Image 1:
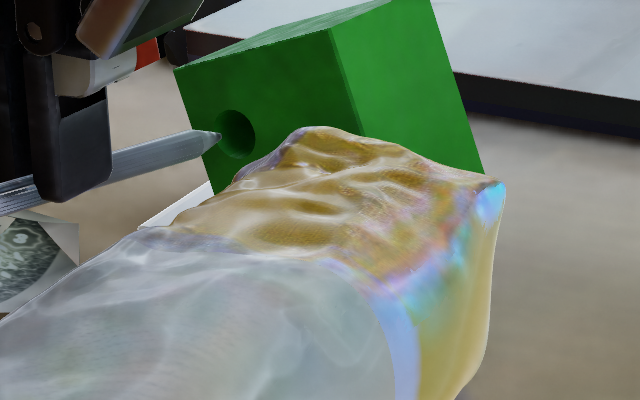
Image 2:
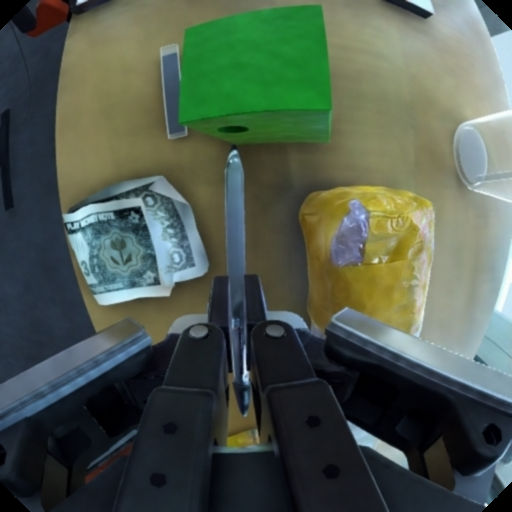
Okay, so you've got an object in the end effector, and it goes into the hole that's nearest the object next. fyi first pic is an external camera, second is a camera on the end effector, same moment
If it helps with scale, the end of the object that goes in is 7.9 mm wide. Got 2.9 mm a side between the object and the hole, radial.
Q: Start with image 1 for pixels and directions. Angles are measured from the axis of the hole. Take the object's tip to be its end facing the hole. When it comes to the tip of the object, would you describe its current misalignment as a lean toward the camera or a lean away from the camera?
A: Away
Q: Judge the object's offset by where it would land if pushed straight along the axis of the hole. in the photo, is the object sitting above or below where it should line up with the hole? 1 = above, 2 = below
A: 1
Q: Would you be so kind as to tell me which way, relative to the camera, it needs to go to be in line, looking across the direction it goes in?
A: Away from the camera
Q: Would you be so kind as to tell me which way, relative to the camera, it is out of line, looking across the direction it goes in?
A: Toward the camera
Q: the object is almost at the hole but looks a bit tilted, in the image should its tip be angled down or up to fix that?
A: its tip should be angled up.
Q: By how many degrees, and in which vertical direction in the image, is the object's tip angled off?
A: 5° down
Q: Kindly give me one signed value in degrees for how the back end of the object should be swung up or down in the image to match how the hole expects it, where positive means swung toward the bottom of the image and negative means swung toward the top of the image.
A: +5°
